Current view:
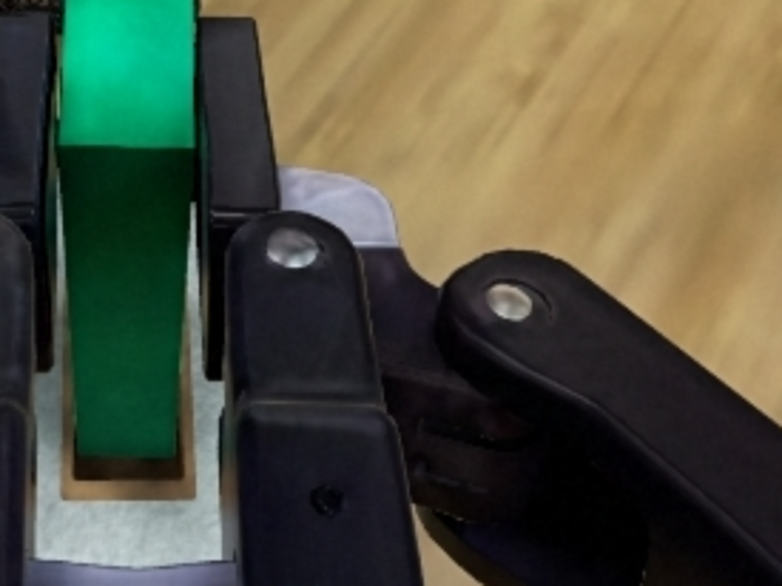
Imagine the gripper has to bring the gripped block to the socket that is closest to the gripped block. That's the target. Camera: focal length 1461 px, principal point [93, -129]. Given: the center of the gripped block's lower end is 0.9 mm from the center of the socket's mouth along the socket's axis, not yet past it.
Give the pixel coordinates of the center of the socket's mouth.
[127, 379]
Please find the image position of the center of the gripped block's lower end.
[127, 366]
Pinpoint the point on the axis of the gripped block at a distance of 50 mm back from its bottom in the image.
[128, 208]
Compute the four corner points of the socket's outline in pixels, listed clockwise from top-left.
[73, 287], [177, 286], [185, 480], [71, 480]
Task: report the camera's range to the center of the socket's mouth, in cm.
24.4 cm
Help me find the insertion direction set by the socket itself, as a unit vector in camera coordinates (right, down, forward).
[0.01, 0.65, 0.76]
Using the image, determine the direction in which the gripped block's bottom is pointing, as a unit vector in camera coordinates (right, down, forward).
[0.01, 0.67, 0.74]
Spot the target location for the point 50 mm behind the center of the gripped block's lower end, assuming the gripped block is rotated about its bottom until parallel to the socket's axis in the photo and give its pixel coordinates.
[129, 216]
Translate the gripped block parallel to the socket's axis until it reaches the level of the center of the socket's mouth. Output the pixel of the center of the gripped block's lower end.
[127, 368]
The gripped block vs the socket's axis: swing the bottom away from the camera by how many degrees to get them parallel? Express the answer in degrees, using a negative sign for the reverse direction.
1
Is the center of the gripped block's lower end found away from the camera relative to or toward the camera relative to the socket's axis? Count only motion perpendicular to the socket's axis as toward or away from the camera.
away
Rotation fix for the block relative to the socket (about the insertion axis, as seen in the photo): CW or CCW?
CCW
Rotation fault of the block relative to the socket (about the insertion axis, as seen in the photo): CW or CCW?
CW
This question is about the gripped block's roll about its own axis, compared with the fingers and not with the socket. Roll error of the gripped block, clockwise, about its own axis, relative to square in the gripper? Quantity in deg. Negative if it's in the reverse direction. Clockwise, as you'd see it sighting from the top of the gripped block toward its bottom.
1
